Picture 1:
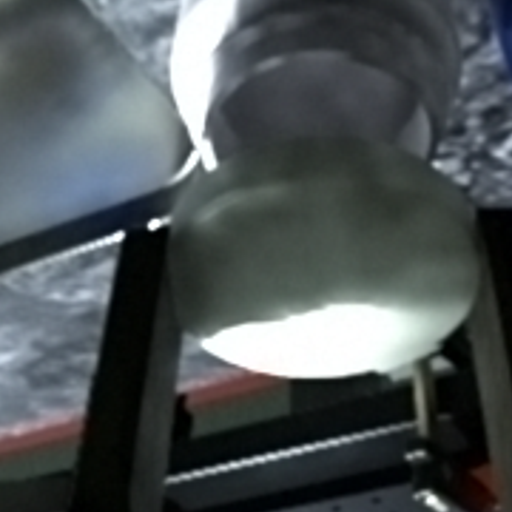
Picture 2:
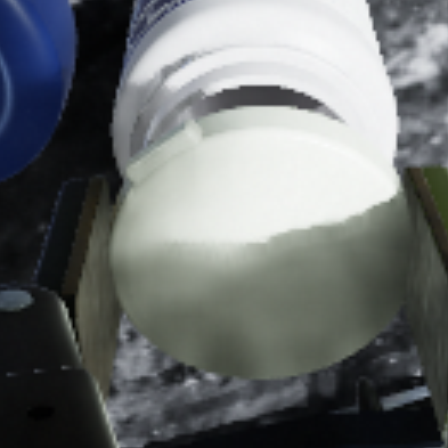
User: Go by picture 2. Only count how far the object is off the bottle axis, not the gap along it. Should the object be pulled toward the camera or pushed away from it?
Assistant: pushed

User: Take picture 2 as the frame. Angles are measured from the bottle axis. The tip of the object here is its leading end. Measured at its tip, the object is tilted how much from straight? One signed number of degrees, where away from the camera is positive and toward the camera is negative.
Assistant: -2°

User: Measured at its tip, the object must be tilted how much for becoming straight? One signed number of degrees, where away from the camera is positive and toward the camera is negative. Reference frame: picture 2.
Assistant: +2°
